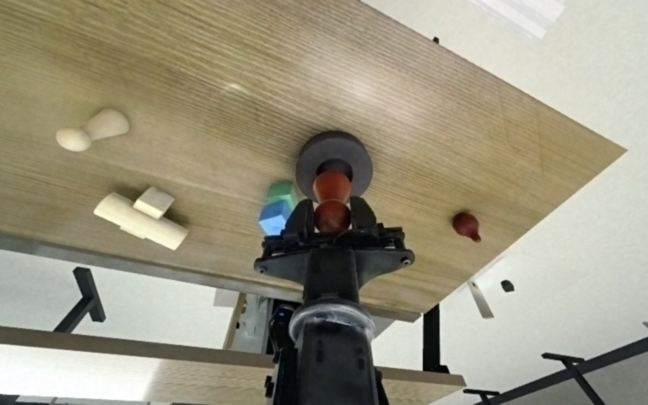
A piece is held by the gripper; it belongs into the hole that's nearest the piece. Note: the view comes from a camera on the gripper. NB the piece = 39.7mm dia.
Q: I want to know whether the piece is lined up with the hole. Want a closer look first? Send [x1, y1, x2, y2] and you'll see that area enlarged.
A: [260, 120, 410, 270]
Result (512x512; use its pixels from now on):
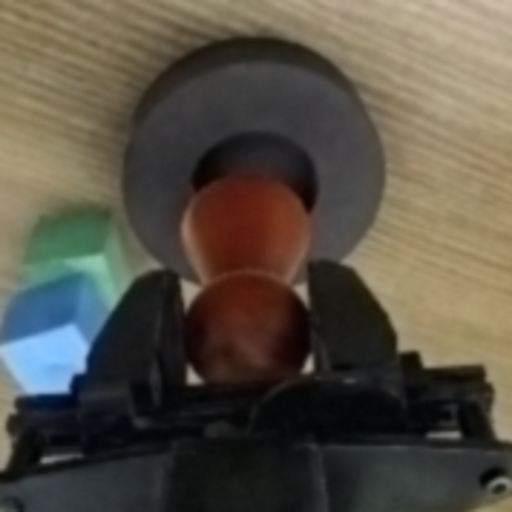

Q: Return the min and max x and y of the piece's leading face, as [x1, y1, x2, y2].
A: [182, 172, 309, 286]

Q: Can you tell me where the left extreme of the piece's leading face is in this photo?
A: (182, 239)

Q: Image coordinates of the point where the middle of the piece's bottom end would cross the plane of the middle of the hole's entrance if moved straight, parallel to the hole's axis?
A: (241, 198)

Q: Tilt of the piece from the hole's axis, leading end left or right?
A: Right

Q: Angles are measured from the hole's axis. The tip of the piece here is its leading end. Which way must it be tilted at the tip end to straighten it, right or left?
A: left

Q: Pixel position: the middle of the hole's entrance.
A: (254, 190)

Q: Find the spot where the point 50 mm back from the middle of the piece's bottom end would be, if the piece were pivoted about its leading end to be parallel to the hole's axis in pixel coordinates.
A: (258, 335)

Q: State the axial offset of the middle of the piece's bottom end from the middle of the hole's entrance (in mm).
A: 21 mm

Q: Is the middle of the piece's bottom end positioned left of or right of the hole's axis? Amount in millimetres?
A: Left, 5 mm

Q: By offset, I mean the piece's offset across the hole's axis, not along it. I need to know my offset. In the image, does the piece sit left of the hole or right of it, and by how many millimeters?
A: Left of it, 5 mm

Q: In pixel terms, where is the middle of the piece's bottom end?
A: (245, 231)

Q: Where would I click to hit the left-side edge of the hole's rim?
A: (190, 199)

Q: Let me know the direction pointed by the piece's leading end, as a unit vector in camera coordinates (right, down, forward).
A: [0.02, -0.51, 0.86]

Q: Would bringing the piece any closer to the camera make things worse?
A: No

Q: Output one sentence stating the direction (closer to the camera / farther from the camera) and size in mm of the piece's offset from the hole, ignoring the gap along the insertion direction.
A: The piece is 2 mm farther from the camera.

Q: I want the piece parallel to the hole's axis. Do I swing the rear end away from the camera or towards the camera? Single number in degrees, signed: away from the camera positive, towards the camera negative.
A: 6

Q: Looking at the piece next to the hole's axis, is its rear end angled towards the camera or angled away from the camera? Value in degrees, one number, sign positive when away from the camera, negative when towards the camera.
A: -6
